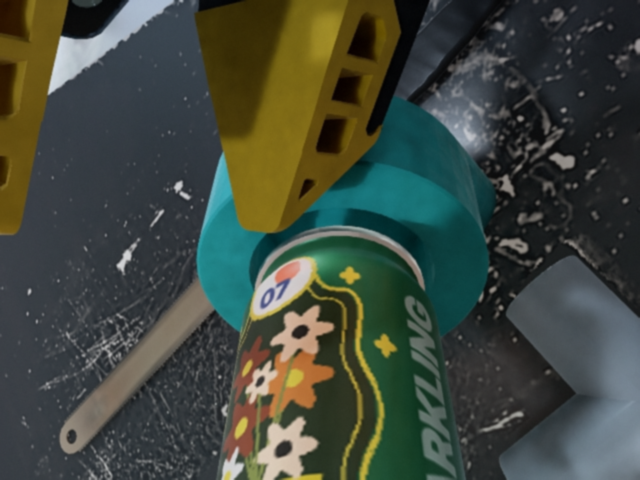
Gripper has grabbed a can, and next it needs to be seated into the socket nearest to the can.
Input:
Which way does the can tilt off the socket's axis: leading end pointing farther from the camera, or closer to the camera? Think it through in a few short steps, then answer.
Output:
If it were straight, the can would be seen about 48° from end-on
It's seen about 42° from end-on
Its tail end leans 48 - 42 = 6° closer to the camera, so its leading end points farther from the camera
Answer: Farther
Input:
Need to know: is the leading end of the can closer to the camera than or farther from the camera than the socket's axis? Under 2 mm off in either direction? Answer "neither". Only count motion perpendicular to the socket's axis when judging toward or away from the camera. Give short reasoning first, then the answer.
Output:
Leading end at (339, 293), socket at (341, 278)
Gap along the axis ≈ 9.7 mm
Pushed straight in, it lands at (339, 271)
Its miss has a component of 6.9 px closer to the camera
Scale that way ≈ 2.12 px/mm
Offset = 6.9 / 2.12 = 3.3 mm
Answer: Closer
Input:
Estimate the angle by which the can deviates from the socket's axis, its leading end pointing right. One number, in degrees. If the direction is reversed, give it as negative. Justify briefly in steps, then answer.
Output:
Leading end at (339, 293)
50 mm back along its center line: (340, 426)
If it were straight, that would be at (336, 439)
The difference has a component of 3.1 px right
At about 3.94 px/mm, that's 3.1 / 3.94 = 0.8 mm
Its tail end leans asin(0.8 / 50) = 1° that way, so its leading end points left
Answer: -1
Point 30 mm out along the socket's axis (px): (340, 352)
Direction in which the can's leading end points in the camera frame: [0.02, -0.60, 0.80]
